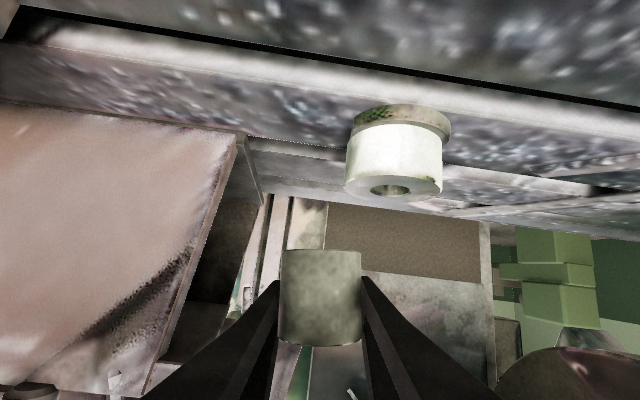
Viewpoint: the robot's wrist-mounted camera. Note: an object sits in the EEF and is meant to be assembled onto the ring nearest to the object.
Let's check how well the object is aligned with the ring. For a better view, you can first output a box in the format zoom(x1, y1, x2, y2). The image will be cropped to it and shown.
zoom(130, 10, 520, 400)
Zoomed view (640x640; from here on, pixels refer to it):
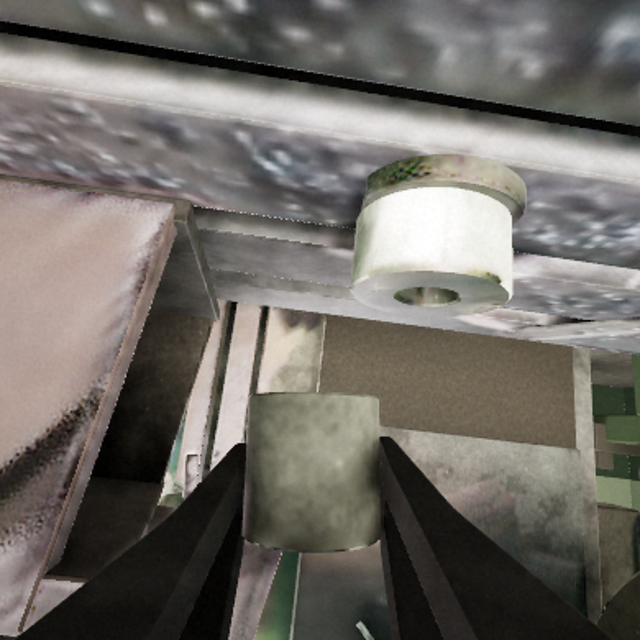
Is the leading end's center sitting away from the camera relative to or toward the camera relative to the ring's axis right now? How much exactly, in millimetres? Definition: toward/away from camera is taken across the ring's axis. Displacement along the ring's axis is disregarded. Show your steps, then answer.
Leading end at [313, 396], ring at [427, 297]
Gap along the axis ≈ 28.2 mm
Pushed straight on, it lands at [324, 295]
Its miss has a component of 5.1 px away from the camera
Scale that way ≈ 1.09 px/mm
Offset = 5.1 / 1.09 = 4.7 mm
Final answer: away, 4.7 mm
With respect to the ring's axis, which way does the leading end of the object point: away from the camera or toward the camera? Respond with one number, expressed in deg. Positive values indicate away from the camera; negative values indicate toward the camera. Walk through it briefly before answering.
If it were straight, the object would be seen about 87° from end-on
It's seen about 86° from end-on
Its tail end leans 87 - 86 = 1° toward the camera, so its leading end points away from the camera
Final answer: 1
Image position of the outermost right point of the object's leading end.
[378, 397]
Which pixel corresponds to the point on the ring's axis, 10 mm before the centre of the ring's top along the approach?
[425, 335]
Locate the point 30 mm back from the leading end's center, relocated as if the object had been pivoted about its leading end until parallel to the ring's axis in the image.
[300, 519]
